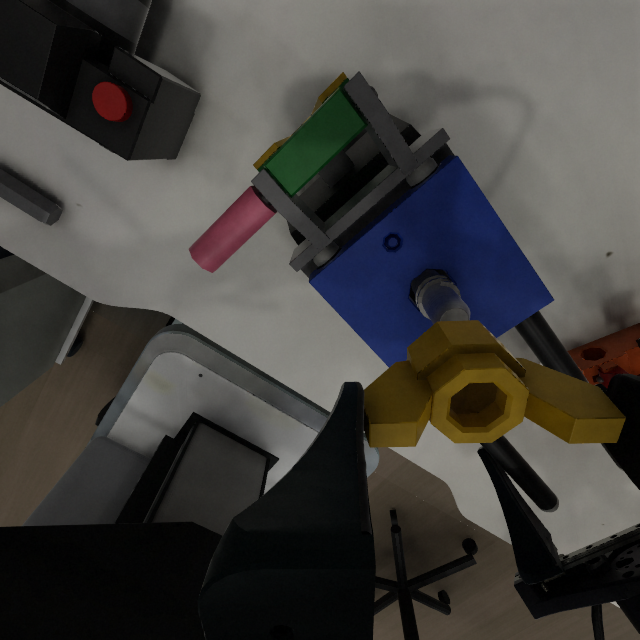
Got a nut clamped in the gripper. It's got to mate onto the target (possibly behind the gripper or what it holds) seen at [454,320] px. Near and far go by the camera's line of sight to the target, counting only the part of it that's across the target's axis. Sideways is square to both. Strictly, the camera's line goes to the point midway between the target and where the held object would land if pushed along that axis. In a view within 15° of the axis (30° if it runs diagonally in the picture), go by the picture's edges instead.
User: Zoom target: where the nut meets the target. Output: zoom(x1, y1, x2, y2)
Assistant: zoom(340, 270, 540, 470)
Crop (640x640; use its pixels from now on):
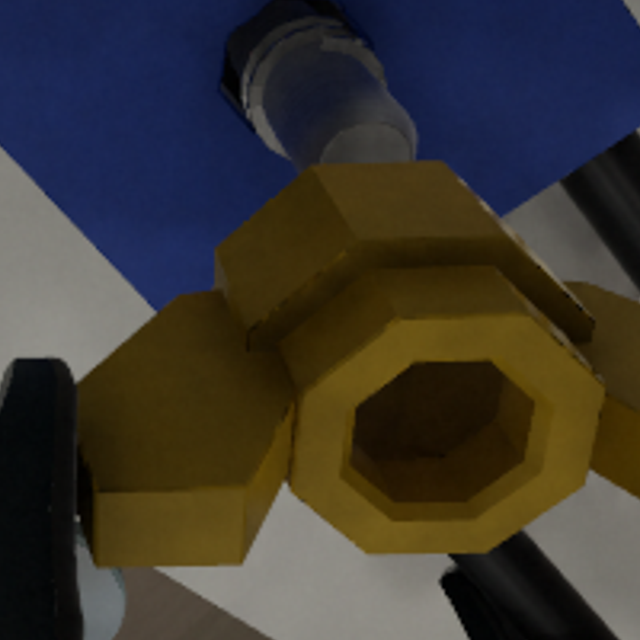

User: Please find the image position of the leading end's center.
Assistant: (359, 294)

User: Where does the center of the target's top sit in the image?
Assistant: (365, 162)

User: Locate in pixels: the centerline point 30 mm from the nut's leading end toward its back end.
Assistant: (457, 462)

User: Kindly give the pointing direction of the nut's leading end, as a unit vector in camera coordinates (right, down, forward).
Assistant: [0.03, -0.41, 0.91]

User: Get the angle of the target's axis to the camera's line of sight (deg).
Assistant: 31°

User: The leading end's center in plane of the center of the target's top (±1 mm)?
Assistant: no

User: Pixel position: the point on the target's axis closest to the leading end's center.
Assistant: (428, 246)
